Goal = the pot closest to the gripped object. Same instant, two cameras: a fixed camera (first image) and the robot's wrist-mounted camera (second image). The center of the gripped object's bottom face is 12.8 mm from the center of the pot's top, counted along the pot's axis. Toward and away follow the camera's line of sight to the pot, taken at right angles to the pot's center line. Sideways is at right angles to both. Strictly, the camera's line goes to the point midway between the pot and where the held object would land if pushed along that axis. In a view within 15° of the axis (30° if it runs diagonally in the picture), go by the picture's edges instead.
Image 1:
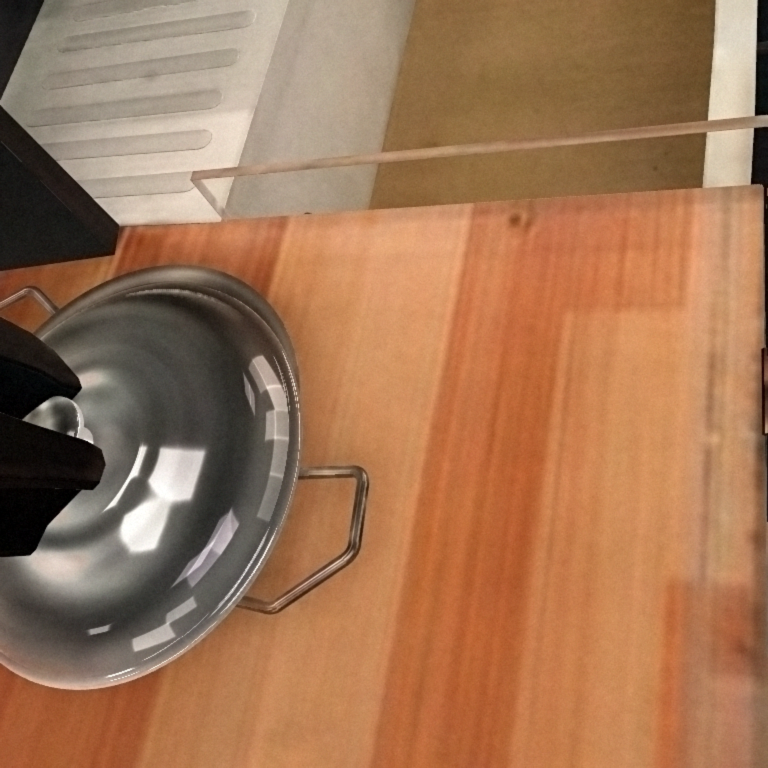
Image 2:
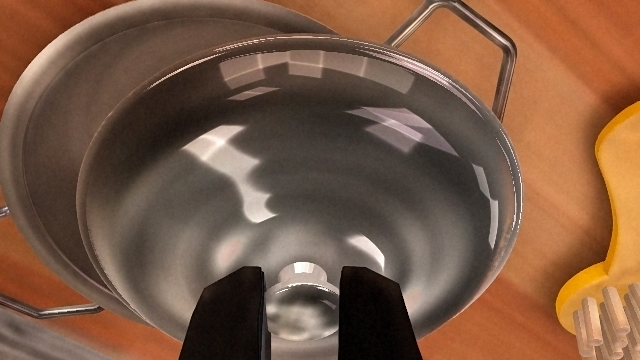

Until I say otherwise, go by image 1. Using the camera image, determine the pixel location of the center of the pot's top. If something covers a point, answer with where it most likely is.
[120, 429]

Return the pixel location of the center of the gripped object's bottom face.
[116, 468]

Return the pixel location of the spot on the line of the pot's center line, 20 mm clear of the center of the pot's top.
[68, 395]

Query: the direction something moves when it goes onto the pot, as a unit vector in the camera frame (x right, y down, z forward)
[0.33, 0.42, 0.84]

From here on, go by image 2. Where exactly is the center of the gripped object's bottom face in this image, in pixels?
[302, 230]

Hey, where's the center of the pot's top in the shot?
[217, 198]

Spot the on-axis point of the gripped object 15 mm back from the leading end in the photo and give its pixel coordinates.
[304, 284]

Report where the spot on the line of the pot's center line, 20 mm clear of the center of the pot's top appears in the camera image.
[207, 259]

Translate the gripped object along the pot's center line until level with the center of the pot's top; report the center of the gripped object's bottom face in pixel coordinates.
[302, 193]

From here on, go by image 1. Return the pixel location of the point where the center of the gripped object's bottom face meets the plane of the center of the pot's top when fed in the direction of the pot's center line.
[148, 487]

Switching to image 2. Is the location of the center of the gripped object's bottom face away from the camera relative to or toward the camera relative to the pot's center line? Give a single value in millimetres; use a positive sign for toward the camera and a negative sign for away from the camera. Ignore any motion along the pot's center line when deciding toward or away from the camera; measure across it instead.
3

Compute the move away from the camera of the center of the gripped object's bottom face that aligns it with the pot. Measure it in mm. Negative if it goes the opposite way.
3

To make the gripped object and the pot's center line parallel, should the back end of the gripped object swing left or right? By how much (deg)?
1° left

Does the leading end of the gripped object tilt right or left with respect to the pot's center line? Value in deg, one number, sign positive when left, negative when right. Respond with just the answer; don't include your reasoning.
1

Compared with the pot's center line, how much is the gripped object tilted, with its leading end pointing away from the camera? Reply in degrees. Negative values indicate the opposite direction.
-3

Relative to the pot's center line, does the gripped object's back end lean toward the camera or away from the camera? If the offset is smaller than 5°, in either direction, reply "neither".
neither

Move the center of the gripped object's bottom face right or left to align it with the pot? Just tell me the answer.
Left

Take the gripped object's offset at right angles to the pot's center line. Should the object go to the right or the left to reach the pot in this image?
The left

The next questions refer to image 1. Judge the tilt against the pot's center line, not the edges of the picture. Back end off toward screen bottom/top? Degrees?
Toward screen bottom, 3°

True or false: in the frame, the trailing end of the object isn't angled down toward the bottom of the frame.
False
